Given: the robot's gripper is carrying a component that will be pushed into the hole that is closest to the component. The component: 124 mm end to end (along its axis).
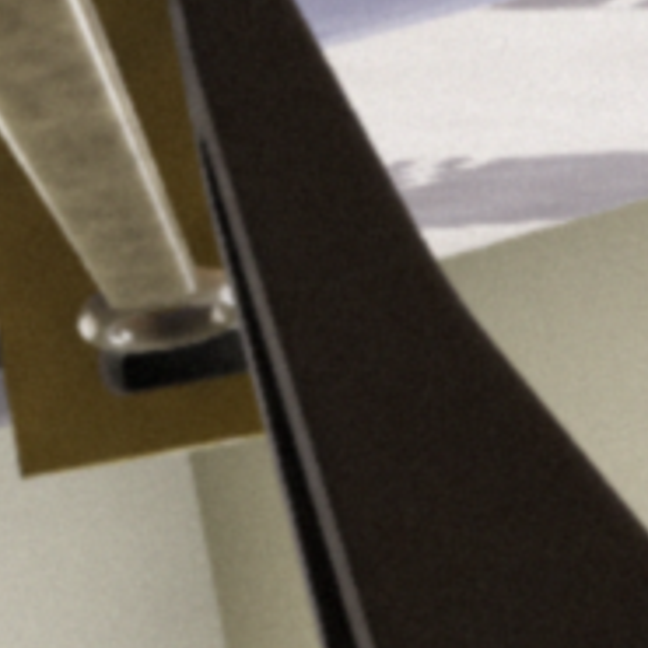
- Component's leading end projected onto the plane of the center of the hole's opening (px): (190, 352)
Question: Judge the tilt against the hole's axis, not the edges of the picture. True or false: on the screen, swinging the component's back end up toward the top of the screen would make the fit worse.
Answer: True
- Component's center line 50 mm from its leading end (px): (92, 170)
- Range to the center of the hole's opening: 20.7 cm
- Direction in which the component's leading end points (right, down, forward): [0.18, 0.34, 0.92]
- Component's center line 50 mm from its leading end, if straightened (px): (140, 288)
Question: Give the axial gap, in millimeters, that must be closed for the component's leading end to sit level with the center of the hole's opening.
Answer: Hard to tell when looking along the axis: roughly 21 to 42 mm. A look from the side would settle it.
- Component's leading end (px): (176, 334)
